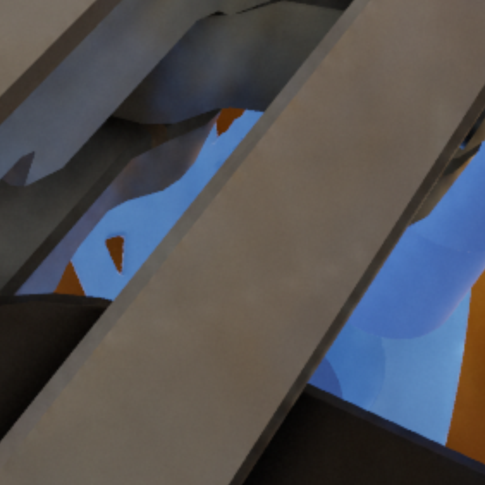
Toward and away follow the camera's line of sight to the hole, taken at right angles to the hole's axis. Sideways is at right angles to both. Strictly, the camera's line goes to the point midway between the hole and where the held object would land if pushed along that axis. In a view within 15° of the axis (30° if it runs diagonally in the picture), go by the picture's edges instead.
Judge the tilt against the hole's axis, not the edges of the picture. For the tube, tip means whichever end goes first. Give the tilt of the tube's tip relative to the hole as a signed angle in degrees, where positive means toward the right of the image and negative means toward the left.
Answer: +4°
